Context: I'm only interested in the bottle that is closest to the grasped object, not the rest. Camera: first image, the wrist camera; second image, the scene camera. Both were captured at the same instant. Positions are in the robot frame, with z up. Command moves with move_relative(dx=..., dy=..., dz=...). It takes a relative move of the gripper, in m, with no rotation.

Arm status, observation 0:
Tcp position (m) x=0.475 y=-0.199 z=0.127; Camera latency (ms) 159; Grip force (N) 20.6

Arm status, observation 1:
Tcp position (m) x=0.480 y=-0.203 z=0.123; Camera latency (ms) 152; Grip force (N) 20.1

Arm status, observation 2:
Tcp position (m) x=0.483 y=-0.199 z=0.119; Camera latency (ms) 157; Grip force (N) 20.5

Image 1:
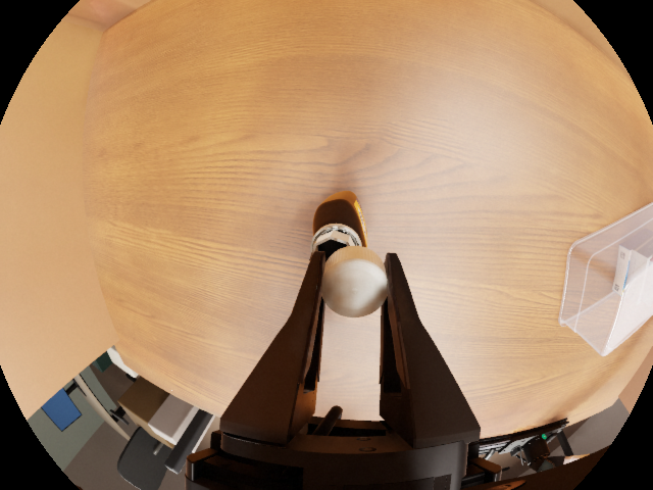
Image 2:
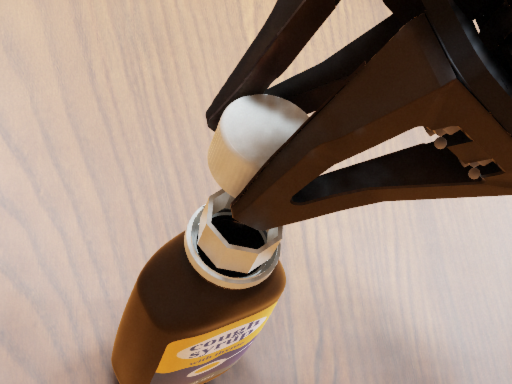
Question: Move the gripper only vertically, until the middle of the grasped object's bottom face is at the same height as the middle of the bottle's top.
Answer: move_relative(dx=0.000, dy=0.000, dz=-0.010)
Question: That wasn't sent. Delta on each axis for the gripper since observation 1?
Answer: x=0.003 y=0.004 z=-0.004
